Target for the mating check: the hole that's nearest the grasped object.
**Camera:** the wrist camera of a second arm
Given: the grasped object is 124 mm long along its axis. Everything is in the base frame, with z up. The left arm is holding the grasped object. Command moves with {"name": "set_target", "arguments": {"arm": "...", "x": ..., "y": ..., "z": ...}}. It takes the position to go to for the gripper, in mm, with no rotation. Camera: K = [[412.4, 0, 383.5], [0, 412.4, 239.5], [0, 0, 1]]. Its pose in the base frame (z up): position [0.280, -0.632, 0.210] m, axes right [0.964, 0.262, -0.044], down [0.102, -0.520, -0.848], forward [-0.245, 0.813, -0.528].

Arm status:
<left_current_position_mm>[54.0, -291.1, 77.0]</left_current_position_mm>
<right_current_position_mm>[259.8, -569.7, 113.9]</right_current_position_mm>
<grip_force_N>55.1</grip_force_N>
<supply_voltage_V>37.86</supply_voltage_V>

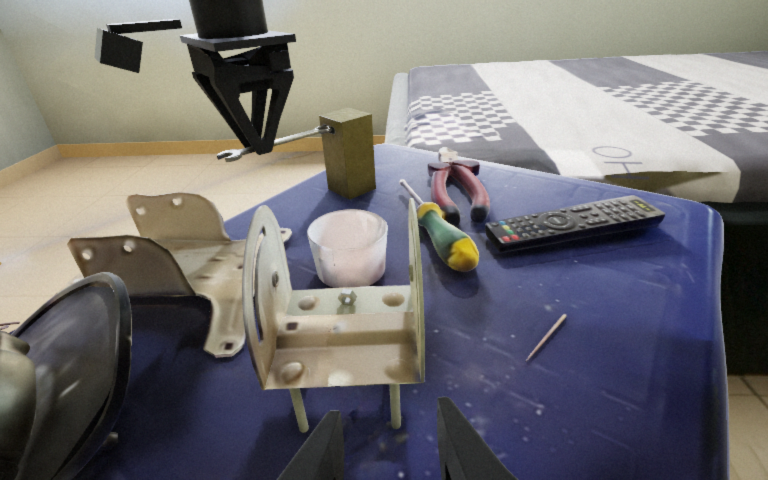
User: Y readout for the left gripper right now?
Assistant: -291.1
